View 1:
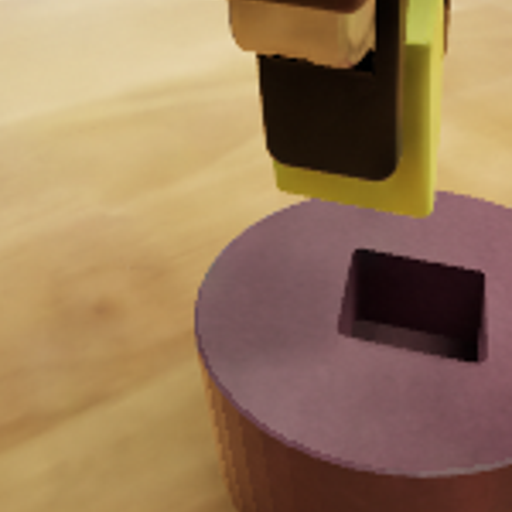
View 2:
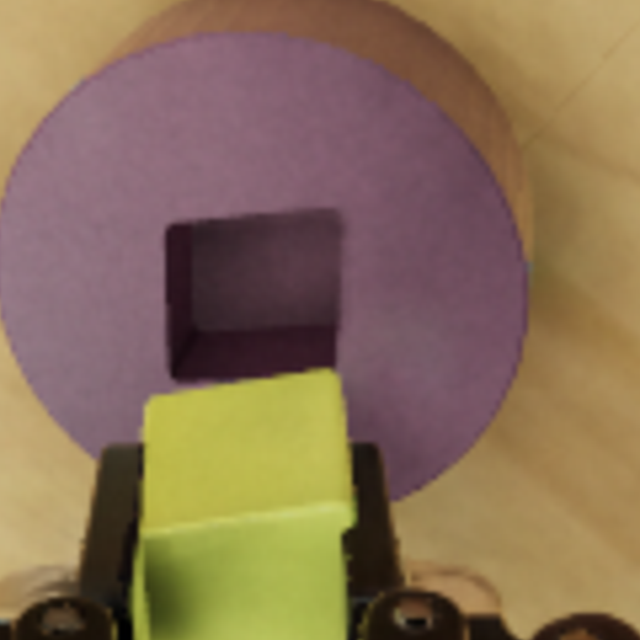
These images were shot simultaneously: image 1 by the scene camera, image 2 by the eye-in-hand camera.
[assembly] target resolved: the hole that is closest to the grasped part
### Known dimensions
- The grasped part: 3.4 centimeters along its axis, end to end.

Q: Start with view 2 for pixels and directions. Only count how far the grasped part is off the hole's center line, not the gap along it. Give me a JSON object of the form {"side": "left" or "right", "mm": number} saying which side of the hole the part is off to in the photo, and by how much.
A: {"side": "right", "mm": 8.0}
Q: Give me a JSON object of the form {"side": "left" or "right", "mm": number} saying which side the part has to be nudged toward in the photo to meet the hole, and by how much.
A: {"side": "left", "mm": 8.0}
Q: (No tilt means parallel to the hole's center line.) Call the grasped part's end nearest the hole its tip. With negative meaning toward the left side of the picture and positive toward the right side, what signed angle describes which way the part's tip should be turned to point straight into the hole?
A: +10°
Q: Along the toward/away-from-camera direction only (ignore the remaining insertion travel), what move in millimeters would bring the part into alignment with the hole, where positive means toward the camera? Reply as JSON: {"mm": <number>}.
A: {"mm": 8.7}
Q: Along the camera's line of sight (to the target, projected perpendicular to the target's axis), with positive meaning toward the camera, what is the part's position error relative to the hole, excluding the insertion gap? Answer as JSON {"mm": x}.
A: {"mm": -8.7}
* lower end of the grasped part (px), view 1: [362, 155]
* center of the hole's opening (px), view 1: [414, 302]
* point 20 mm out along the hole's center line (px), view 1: [419, 220]
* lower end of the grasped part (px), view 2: [242, 461]
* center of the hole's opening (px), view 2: [252, 298]
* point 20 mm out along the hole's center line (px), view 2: [229, 351]
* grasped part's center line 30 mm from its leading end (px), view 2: [242, 583]
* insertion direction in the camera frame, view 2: [0.19, -0.56, 0.81]
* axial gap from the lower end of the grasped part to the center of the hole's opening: 34.8 mm
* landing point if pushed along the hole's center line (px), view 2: [280, 357]
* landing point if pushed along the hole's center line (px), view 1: [358, 306]
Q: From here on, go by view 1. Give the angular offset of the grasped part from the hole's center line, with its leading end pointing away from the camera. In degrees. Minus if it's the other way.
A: 10
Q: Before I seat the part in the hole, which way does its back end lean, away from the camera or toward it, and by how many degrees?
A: Toward the camera, by 10 degrees.
